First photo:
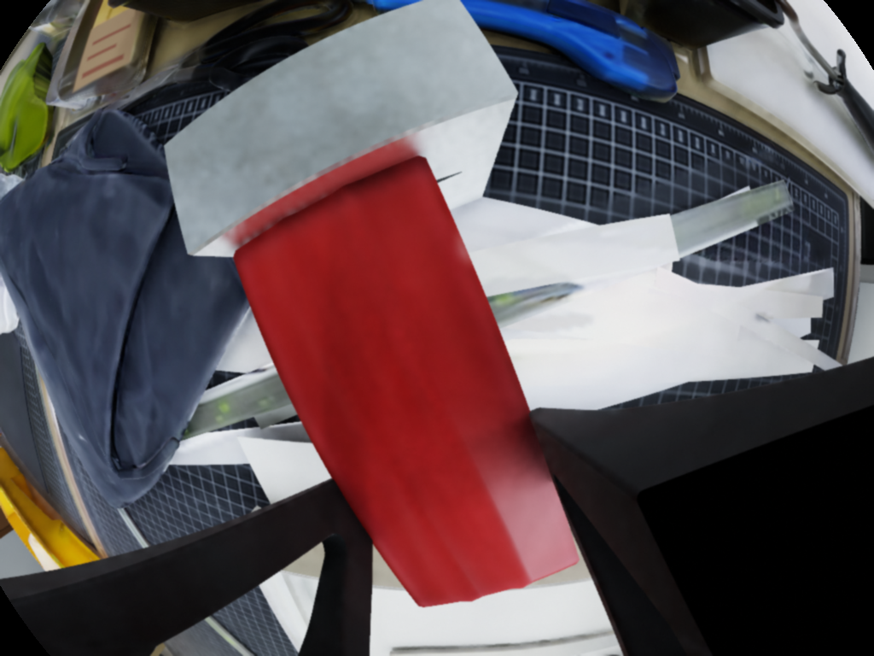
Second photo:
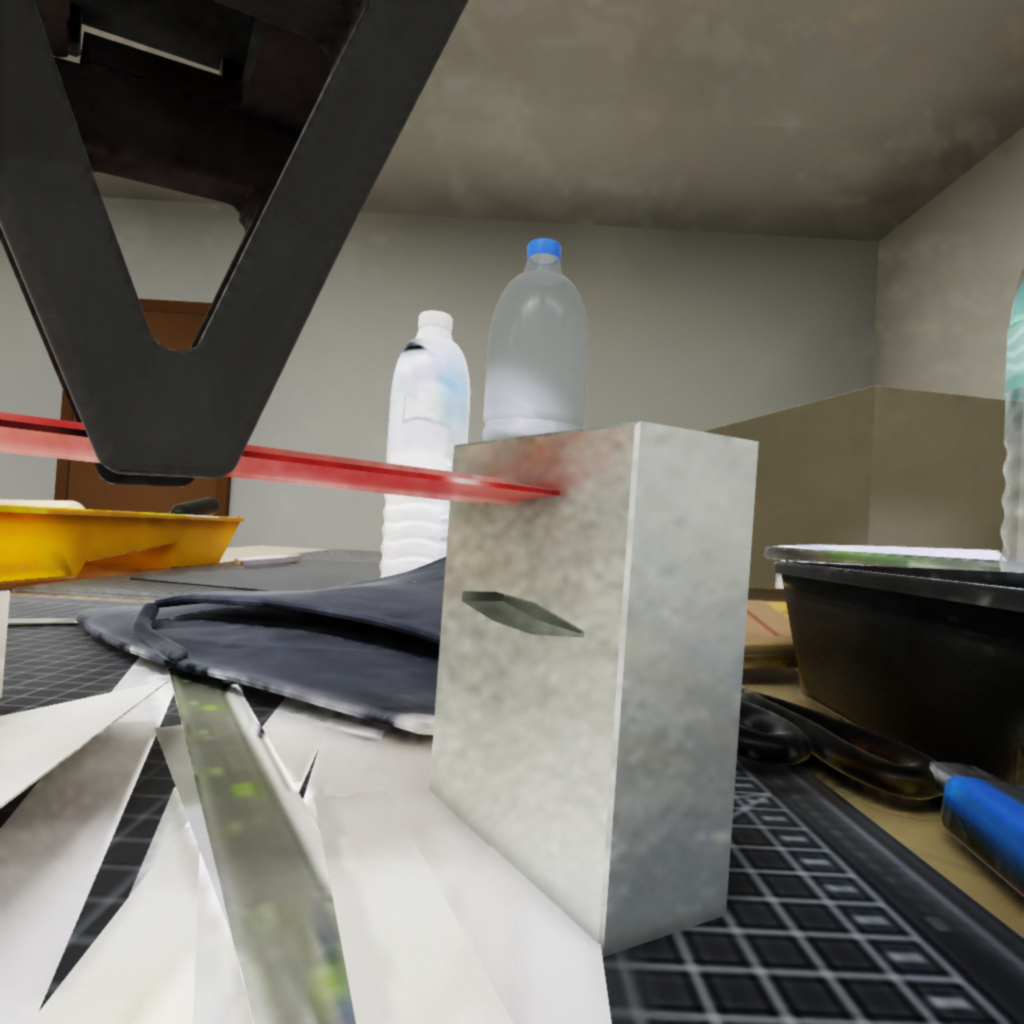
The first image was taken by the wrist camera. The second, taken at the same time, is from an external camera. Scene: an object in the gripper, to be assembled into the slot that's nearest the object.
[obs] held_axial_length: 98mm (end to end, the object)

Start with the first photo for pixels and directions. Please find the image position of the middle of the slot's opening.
(379, 206)
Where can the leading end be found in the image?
(319, 203)
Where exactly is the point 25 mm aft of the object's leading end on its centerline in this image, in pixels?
(367, 323)
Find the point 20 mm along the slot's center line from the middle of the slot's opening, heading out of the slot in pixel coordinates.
(409, 279)
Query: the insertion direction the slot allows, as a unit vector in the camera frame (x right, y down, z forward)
[-0.38, -0.92, -0.12]
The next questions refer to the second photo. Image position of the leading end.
(501, 492)
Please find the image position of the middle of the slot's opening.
(513, 612)
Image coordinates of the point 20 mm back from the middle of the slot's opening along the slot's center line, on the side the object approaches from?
(415, 613)
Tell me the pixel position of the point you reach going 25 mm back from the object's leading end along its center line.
(381, 478)
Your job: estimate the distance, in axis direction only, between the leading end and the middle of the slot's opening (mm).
0 mm
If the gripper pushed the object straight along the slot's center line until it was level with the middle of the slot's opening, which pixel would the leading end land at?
(502, 493)
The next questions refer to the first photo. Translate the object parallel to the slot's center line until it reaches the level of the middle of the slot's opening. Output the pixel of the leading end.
(318, 201)
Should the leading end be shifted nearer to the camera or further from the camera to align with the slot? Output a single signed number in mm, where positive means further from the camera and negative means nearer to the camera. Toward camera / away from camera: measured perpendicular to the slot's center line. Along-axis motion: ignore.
21
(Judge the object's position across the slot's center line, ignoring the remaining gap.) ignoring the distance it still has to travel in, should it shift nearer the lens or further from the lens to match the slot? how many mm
further from the lens, 21 mm
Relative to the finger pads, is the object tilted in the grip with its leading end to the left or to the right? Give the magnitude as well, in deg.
0°
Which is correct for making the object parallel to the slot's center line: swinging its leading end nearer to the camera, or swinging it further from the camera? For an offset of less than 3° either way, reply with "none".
none
